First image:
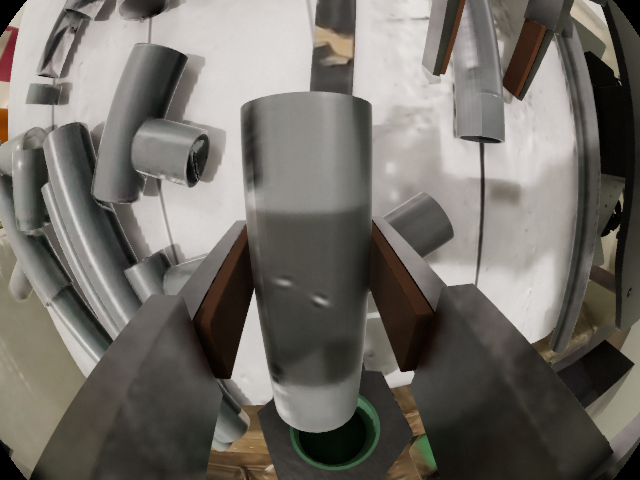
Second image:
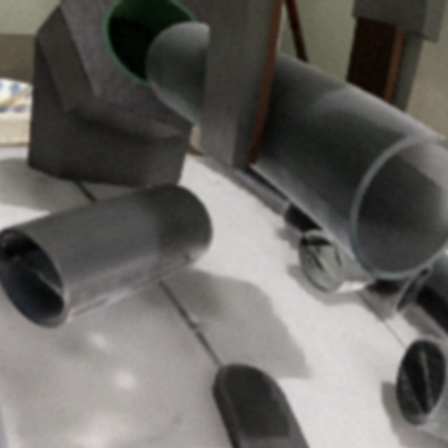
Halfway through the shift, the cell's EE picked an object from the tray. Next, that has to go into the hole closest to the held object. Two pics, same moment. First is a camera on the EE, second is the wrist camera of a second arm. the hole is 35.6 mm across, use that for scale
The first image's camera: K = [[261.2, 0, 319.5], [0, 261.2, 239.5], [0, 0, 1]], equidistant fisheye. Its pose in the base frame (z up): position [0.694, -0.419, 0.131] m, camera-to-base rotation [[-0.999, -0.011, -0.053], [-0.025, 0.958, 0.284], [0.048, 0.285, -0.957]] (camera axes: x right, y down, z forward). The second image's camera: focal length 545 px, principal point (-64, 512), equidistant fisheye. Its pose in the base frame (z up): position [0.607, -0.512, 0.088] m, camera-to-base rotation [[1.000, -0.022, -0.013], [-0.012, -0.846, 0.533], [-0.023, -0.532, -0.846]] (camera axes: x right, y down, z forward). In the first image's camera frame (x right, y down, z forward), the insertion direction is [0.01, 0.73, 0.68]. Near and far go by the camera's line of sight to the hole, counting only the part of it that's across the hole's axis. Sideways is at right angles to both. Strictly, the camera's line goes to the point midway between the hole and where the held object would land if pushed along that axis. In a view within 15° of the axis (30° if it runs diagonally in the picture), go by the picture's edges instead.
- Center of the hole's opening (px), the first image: (335, 428)
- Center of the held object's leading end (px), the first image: (316, 399)
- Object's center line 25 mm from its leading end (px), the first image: (314, 357)
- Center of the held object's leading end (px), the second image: (192, 68)
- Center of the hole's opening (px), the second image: (157, 39)
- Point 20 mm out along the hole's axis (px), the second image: (184, 25)
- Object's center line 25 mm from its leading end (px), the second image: (229, 87)
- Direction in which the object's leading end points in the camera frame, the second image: [-0.06, -0.83, 0.55]
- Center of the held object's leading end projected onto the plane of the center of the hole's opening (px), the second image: (178, 73)
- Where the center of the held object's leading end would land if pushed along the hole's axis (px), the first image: (316, 404)

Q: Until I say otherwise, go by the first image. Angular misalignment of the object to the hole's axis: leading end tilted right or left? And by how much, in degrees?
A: 1° right

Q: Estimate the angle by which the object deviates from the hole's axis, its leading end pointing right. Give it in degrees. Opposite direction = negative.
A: +1

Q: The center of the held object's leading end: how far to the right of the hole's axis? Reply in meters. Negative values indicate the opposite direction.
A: -0.0079

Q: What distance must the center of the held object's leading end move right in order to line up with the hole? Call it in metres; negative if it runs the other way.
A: +0.0079

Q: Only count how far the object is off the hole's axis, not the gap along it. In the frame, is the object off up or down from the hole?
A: up

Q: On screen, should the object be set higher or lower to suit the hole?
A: lower

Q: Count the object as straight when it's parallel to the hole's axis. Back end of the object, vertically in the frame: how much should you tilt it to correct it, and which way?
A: 25°, down

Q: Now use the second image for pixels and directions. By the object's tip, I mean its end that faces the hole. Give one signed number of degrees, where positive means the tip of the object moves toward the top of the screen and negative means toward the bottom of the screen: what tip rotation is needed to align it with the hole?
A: -20

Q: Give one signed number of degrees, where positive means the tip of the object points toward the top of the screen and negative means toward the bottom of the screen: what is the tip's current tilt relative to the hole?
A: 20
